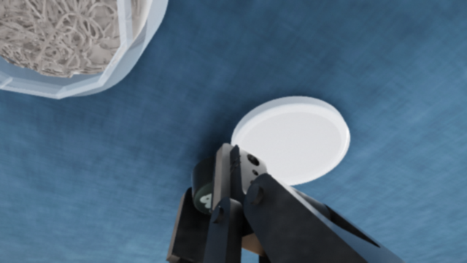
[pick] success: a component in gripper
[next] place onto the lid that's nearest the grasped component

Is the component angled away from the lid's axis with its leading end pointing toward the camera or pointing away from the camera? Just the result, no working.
Away
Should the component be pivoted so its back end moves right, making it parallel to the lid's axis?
No
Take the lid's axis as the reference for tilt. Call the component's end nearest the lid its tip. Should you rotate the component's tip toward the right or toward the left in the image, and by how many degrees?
Toward the right, 11°
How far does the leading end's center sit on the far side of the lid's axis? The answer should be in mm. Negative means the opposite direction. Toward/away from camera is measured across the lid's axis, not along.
6
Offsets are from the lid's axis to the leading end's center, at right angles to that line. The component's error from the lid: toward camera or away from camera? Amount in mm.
Away from camera, 6 mm.
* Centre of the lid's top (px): (289, 152)
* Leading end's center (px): (218, 174)
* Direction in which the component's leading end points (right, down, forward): [-0.19, -0.60, 0.78]
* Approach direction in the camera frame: [-0.01, -0.67, 0.74]
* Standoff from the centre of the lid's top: 6 mm
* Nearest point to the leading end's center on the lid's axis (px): (291, 161)
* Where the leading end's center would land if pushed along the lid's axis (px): (218, 165)
